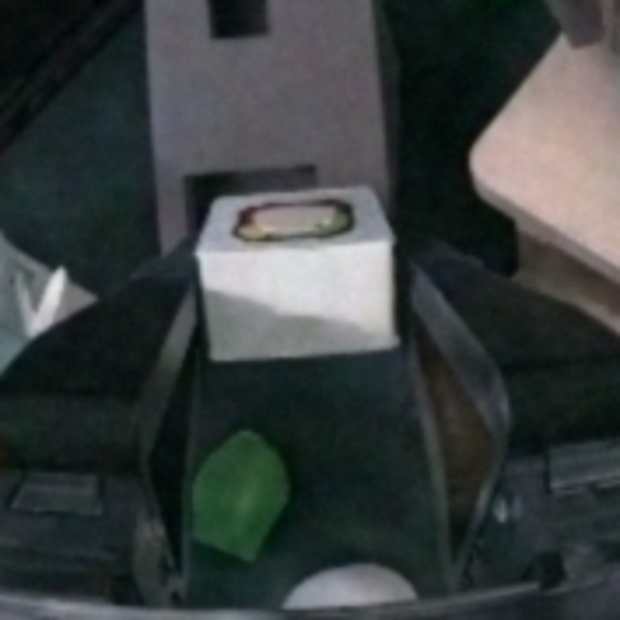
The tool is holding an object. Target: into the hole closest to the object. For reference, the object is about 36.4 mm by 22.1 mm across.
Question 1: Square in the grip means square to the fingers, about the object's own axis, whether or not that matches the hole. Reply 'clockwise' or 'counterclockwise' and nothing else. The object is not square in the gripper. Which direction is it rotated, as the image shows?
counterclockwise
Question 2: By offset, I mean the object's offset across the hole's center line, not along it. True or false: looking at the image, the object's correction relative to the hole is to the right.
False
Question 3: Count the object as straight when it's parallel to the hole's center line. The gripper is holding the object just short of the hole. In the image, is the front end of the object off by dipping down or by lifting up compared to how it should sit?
up
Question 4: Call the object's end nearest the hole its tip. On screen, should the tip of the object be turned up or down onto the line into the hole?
down
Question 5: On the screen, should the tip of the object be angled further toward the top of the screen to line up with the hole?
No
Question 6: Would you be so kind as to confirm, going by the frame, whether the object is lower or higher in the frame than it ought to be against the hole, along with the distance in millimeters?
Lower, 3 mm
